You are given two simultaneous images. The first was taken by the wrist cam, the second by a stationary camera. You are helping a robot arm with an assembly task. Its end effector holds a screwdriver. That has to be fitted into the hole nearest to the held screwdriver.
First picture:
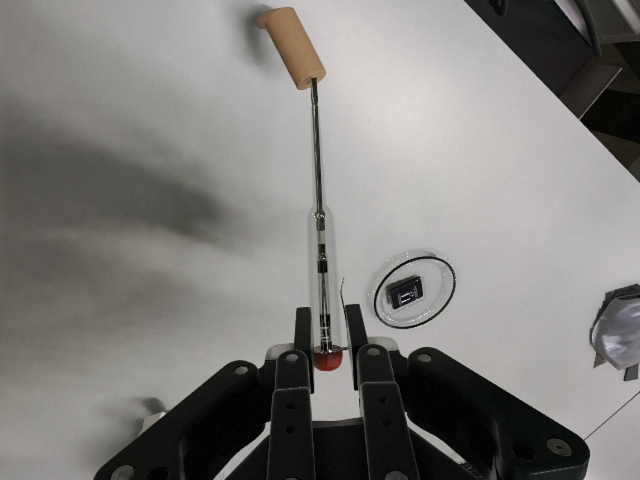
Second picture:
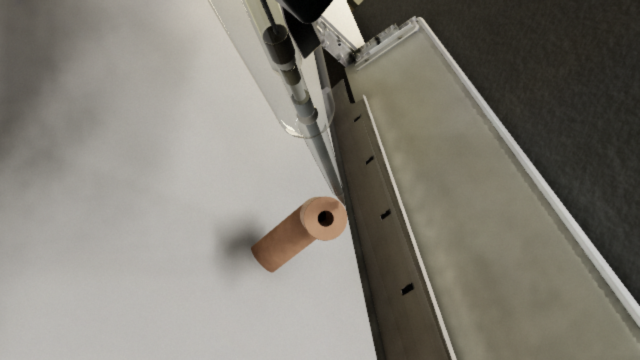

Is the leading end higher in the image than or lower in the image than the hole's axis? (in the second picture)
Higher

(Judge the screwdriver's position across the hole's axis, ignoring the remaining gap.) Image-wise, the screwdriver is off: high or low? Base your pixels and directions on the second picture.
High

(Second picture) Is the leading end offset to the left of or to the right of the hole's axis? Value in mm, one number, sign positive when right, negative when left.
+6

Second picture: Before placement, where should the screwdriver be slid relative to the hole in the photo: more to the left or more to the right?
It should be slid more to the left.

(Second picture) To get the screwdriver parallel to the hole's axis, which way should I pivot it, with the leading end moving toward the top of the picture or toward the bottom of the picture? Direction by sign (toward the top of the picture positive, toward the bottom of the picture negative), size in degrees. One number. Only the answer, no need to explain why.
+19

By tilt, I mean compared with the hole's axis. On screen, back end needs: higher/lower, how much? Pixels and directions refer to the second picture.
Lower, 19°

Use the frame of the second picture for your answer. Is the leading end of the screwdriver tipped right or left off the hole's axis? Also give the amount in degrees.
15° right

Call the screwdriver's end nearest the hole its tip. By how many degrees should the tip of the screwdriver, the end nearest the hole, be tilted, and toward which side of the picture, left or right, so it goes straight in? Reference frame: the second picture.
15° to the left
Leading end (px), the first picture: (313, 78)
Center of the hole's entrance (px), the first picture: (311, 80)
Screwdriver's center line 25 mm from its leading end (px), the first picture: (316, 130)
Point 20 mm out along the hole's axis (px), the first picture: (330, 116)
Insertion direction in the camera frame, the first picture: [-0.47, -0.88, -0.05]
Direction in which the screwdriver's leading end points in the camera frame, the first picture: [-0.05, -1.00, -0.02]
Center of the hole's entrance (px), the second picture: (325, 218)
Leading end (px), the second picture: (343, 203)
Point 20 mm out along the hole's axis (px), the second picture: (331, 221)
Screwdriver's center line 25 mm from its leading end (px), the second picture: (333, 178)
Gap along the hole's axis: 2 mm
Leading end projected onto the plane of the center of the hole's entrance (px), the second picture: (342, 203)
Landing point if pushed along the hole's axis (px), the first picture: (311, 74)
